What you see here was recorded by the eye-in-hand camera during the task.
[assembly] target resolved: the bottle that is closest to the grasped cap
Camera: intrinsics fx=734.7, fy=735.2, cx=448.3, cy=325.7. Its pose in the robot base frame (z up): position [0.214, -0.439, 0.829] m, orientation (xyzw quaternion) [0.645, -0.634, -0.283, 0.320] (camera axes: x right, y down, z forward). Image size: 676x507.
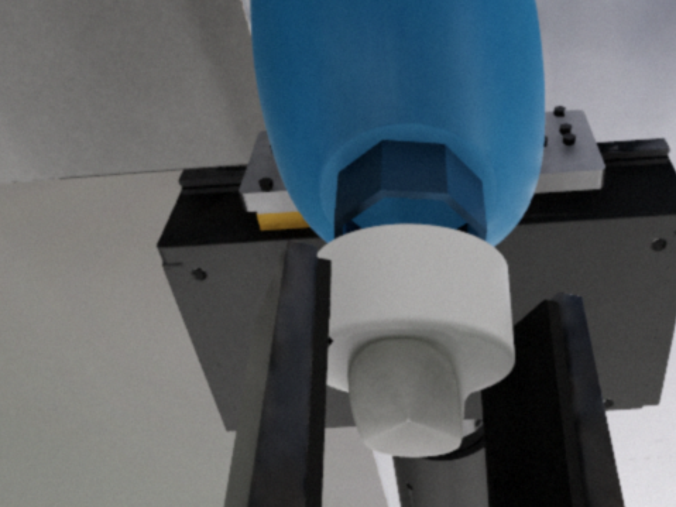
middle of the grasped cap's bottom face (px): [410, 275]
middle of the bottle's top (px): [409, 249]
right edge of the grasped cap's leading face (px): [507, 276]
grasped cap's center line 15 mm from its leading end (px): [409, 362]
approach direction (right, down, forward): [-0.04, -0.77, 0.64]
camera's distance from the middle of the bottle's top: 12.3 cm
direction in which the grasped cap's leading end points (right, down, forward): [-0.01, -0.92, 0.40]
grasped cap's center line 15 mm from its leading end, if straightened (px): [411, 348]
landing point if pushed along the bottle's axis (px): [410, 249]
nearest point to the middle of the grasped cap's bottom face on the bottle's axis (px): [409, 274]

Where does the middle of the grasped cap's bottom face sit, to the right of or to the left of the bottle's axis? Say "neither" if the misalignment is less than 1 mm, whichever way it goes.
neither

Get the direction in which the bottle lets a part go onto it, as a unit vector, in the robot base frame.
[0.00, 0.00, -1.00]

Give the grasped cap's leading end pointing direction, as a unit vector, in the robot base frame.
[0.28, -0.02, -0.96]

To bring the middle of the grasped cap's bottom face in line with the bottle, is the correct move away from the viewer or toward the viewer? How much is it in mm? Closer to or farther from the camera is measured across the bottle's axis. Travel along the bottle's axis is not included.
0.1 mm toward

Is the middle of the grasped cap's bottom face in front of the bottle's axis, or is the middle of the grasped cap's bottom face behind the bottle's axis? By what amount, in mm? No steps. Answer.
0.1 mm behind

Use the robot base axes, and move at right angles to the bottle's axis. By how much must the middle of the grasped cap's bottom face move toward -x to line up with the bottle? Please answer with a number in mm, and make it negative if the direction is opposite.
-0.1

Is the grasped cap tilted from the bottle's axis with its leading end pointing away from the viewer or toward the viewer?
toward

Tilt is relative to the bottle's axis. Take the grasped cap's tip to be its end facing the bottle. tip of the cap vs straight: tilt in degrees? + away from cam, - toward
-16°
